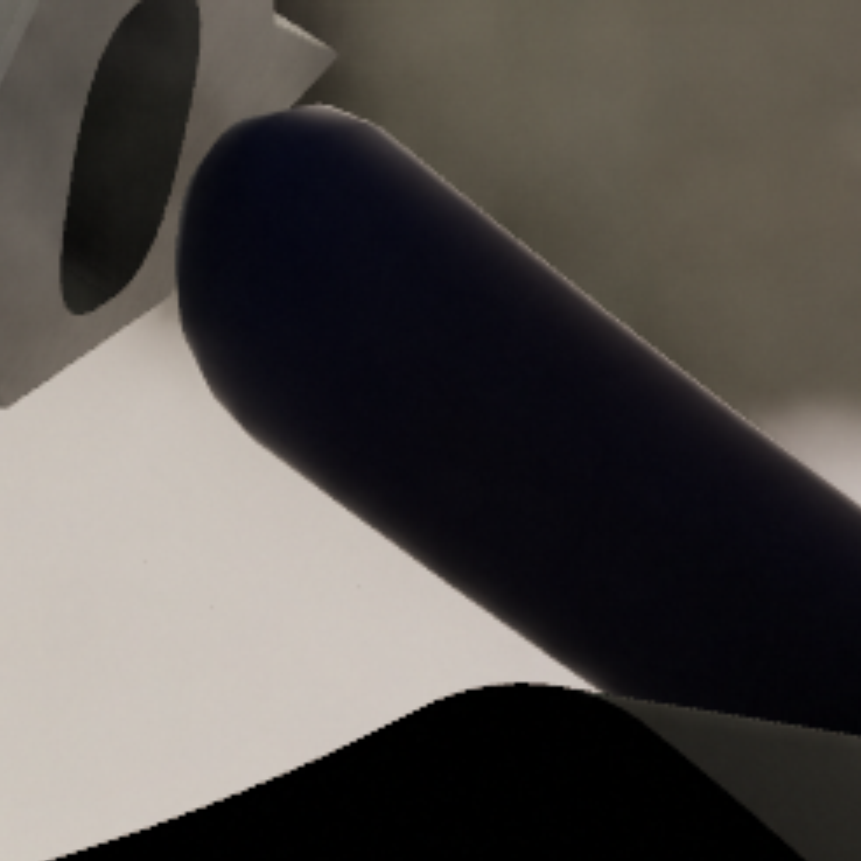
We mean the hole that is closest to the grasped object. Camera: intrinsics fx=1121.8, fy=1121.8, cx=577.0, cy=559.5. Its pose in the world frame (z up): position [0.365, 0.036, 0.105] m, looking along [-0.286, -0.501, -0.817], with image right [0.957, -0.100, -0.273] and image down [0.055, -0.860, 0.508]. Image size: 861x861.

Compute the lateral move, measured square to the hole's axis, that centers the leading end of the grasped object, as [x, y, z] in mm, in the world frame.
[0.2, 0.3, 0.1]
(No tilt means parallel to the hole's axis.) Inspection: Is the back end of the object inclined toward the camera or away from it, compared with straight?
The back end is inclined 17.2° toward the camera.
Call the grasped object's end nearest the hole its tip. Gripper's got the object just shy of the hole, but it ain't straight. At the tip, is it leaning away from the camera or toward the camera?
Away
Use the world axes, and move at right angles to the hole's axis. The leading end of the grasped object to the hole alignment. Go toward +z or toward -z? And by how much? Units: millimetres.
0.1 mm +z
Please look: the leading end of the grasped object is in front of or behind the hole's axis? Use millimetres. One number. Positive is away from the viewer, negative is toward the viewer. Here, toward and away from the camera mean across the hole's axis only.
0.3
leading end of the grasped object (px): [212, 221]
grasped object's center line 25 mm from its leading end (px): [466, 407]
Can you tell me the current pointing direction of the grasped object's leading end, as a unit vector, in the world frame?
[-0.84, 0.46, -0.28]
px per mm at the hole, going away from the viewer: 6.5
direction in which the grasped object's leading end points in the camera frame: [-0.77, -0.58, 0.24]
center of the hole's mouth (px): [129, 164]
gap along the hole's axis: 7.1 mm
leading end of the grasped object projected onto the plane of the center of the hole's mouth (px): [129, 168]
